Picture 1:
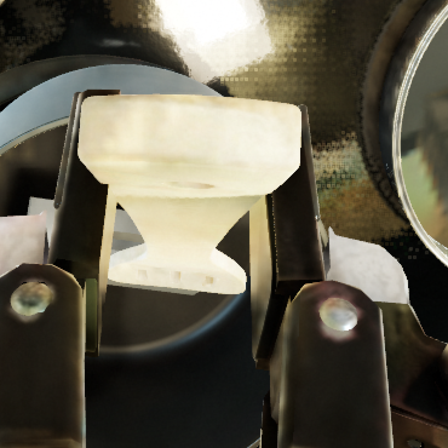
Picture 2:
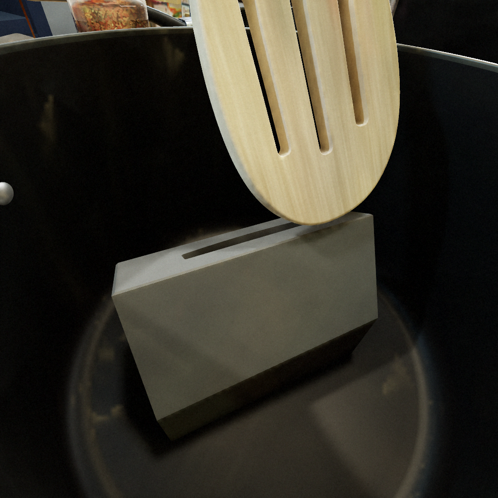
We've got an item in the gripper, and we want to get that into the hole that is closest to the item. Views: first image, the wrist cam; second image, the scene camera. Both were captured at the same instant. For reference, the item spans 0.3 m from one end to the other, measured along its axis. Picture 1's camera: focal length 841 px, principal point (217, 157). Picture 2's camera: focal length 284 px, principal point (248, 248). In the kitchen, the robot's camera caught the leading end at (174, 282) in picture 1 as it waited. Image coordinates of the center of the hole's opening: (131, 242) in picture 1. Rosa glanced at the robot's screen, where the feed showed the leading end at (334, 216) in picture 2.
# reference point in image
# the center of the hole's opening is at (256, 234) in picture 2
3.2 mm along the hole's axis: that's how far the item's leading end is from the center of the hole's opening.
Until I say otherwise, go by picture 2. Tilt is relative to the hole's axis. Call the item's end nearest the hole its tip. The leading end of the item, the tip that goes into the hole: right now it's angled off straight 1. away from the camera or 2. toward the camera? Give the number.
1
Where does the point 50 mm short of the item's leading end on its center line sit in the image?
(303, 39)
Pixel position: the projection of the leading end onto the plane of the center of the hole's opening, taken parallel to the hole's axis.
(334, 226)
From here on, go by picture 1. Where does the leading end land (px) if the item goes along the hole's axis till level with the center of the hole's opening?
(173, 283)
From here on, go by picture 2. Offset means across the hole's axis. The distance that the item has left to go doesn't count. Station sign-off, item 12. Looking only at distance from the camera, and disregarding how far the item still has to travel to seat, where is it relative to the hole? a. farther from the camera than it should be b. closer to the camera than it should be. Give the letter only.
b
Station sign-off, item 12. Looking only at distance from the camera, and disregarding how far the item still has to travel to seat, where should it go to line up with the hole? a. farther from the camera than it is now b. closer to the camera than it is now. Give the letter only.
a
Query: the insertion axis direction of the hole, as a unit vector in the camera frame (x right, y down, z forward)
[0.18, 0.94, 0.30]
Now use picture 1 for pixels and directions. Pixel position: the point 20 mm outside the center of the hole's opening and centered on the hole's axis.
(136, 235)
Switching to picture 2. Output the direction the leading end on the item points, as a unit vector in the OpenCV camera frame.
[0.28, 0.87, 0.40]
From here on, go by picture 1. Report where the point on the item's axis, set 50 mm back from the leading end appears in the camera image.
(175, 273)
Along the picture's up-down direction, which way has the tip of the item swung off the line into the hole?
Upward
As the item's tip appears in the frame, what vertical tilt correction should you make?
Tip tilted down
